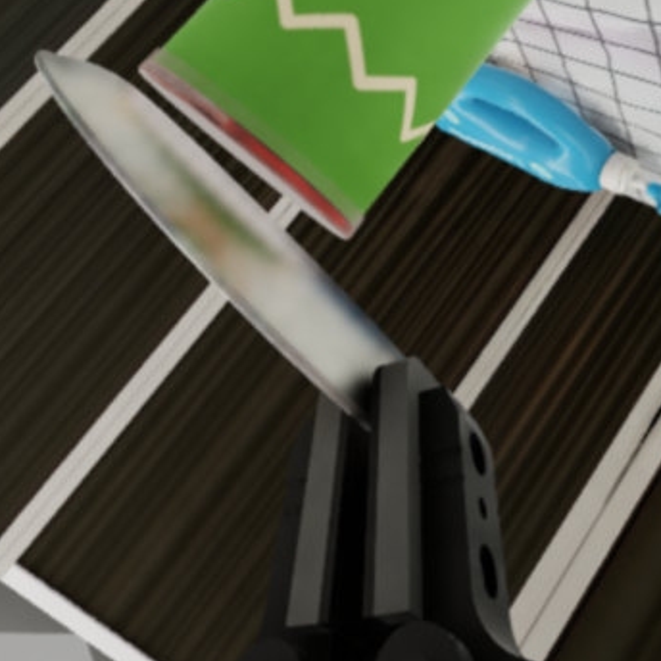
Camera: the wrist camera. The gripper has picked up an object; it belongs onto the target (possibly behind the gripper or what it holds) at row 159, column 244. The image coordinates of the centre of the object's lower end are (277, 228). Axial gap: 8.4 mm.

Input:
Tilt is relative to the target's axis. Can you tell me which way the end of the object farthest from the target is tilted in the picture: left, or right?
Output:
Left
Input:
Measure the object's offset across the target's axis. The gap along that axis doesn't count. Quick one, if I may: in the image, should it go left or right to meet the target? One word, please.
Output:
left
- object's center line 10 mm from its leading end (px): (249, 255)
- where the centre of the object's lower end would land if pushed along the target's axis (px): (297, 203)
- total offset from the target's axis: 19 mm
